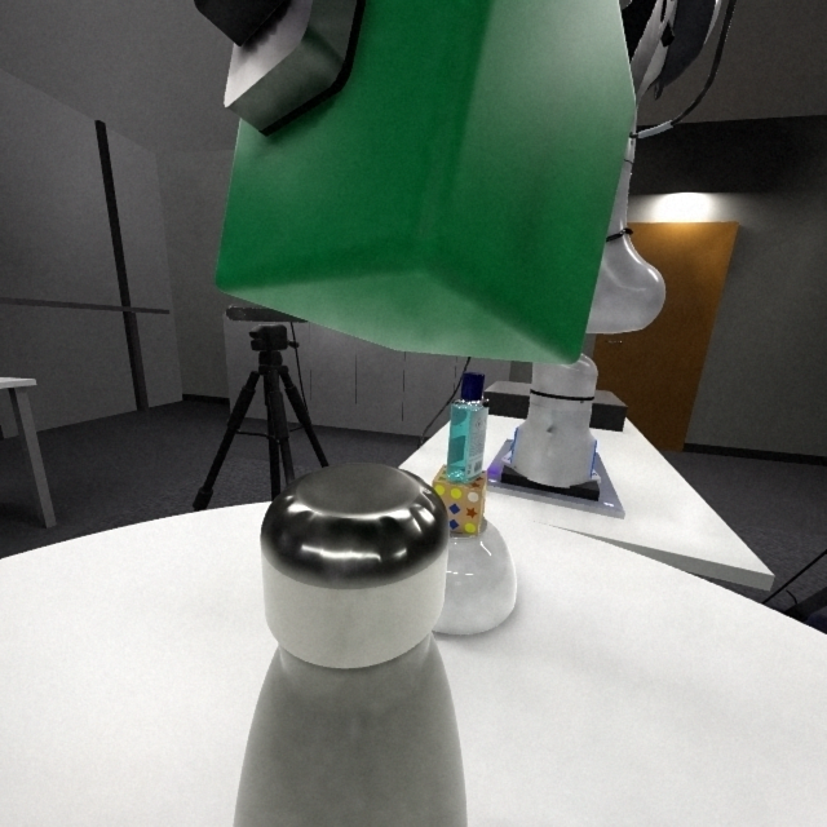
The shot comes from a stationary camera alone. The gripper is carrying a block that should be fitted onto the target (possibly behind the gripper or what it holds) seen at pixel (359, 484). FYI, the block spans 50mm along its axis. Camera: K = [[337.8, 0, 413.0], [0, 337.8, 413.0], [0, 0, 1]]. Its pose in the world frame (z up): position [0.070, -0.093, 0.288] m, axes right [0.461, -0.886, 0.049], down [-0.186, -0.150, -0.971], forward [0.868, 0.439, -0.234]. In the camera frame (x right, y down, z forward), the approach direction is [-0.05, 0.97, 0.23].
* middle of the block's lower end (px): [403, 330]
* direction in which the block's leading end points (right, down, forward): [-0.19, 0.98, 0.06]
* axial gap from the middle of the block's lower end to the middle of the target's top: 35.0 mm
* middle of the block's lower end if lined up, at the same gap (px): [361, 328]
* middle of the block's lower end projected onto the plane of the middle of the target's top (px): [396, 502]
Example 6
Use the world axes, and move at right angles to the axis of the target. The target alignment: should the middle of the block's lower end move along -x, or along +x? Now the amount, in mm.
+x, 2.6 mm
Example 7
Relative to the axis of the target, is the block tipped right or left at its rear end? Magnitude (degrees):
right, 9°
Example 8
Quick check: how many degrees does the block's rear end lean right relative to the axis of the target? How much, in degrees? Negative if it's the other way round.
9
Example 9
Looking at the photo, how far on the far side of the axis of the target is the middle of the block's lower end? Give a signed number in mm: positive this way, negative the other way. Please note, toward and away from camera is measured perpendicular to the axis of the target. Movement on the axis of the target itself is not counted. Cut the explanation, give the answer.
-8.2
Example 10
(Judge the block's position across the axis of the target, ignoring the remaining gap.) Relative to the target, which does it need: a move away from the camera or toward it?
away
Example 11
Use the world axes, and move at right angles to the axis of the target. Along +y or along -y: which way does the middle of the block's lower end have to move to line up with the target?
+y
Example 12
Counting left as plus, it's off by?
-8.0 mm
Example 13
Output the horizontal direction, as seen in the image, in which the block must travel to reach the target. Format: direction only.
left
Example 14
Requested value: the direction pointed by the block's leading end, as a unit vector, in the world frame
[-0.22, 0.05, -0.97]
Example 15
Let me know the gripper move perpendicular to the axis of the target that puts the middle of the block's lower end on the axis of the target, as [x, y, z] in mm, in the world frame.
[2.6, 11.2, 0.0]
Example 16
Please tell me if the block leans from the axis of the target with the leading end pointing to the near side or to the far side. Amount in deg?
near side, 9°
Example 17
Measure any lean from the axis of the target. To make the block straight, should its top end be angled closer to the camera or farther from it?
It should be angled closer to the camera.
